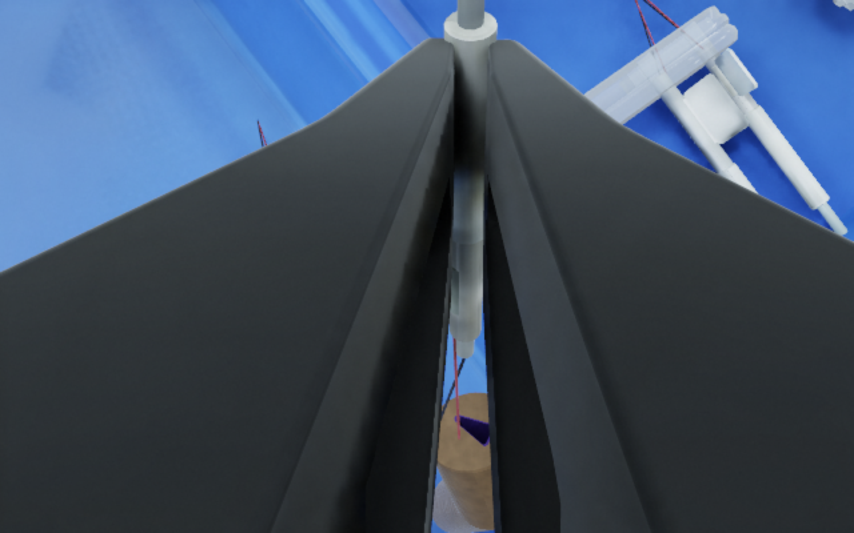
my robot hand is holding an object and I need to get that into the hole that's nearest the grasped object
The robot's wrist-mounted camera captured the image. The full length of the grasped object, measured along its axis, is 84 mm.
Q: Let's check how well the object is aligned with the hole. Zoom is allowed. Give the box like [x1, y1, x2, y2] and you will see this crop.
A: [280, 233, 580, 533]
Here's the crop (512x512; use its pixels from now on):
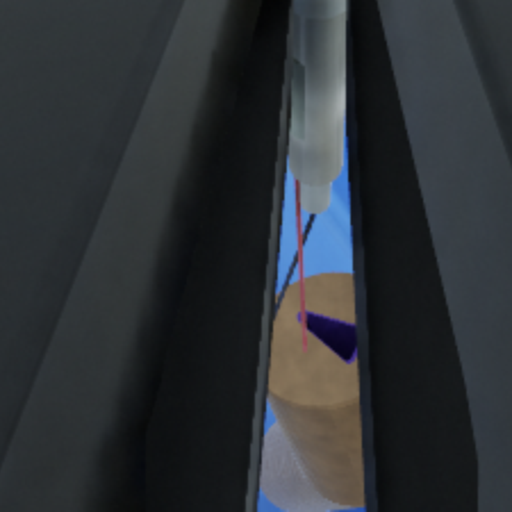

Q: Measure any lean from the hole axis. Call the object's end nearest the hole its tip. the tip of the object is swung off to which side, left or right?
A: left

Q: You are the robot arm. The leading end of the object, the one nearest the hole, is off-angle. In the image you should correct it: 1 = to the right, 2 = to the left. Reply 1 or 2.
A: 1

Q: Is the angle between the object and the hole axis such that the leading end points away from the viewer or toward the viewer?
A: away

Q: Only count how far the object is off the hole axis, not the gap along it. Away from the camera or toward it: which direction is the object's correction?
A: Away from the camera.

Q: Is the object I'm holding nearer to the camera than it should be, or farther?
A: It's nearer than it should be.

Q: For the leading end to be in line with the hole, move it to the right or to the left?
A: right

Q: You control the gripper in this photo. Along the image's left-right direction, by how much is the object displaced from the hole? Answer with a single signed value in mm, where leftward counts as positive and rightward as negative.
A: +3.8 mm

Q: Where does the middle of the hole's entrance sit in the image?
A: [325, 336]

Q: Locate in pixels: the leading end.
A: [285, 343]

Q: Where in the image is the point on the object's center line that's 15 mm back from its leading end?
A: [285, 256]

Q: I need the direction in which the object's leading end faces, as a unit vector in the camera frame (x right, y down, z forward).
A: [0.02, 0.64, 0.77]

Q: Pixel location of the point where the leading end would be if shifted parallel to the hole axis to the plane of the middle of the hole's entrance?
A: [308, 397]
